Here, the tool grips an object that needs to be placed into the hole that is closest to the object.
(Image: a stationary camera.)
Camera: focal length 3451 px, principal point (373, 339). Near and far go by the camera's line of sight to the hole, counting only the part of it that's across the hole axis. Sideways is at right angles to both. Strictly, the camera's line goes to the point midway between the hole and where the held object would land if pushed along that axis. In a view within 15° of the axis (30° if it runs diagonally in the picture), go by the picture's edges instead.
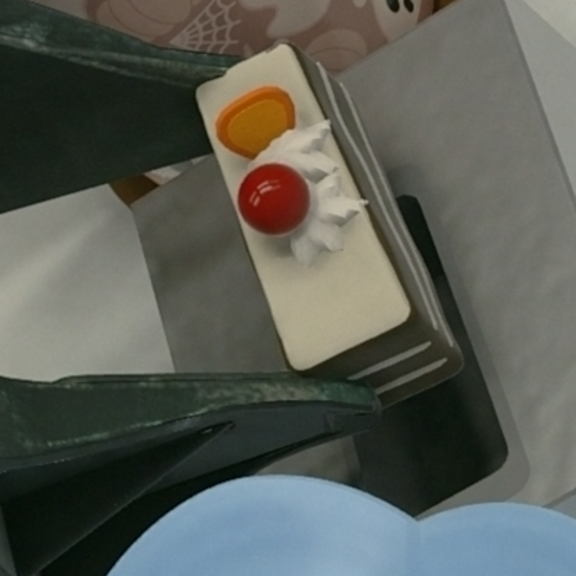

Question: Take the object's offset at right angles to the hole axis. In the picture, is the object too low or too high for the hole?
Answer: It's too high in the picture.
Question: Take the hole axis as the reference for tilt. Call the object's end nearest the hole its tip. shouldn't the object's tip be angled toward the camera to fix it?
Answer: yes
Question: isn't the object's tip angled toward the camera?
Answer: no
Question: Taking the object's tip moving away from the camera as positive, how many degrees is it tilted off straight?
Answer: 14°
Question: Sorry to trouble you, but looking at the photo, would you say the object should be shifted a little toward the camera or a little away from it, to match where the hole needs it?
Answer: toward
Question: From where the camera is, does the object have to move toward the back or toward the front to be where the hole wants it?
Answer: front
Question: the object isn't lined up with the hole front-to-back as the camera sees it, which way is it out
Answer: back, away from the camera
